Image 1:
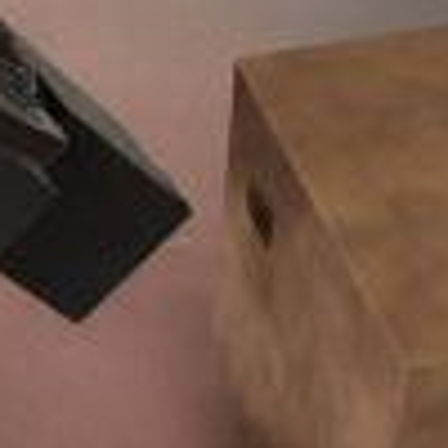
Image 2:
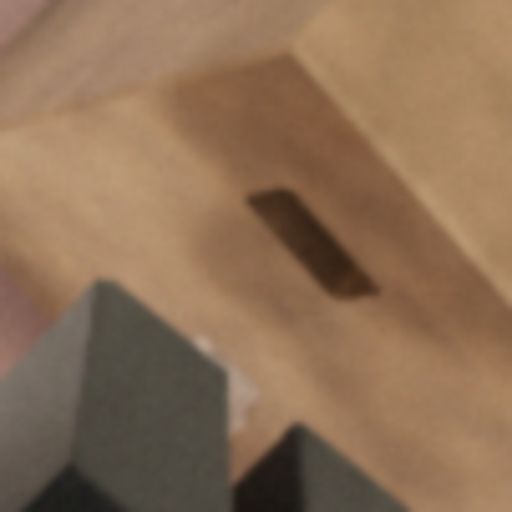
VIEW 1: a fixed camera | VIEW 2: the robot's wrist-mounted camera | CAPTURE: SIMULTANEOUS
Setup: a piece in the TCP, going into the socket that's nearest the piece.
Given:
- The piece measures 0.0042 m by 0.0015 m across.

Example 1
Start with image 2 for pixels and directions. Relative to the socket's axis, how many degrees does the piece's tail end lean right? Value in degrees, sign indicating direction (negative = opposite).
6
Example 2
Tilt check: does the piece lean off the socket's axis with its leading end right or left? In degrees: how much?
6° left
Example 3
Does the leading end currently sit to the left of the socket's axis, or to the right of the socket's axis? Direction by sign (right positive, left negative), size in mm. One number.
0.4
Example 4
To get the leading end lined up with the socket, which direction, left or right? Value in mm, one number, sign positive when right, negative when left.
-0.4
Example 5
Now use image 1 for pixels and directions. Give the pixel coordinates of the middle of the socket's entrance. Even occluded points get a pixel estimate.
[259, 213]
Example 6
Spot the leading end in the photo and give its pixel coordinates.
[186, 226]
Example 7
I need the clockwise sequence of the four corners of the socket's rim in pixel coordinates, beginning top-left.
[250, 173], [273, 218], [269, 253], [246, 208]
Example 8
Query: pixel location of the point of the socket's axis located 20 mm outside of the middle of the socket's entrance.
[61, 246]
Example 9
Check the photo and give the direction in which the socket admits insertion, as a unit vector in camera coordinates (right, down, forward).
[0.98, -0.17, 0.06]
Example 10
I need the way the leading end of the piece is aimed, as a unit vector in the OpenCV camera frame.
[0.97, -0.20, 0.15]
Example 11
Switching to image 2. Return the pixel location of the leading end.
[226, 363]
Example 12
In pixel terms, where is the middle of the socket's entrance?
[311, 245]
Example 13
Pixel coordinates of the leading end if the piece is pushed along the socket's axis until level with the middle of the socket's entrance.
[318, 250]
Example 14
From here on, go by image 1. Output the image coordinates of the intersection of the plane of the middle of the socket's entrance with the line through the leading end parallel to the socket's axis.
[260, 214]
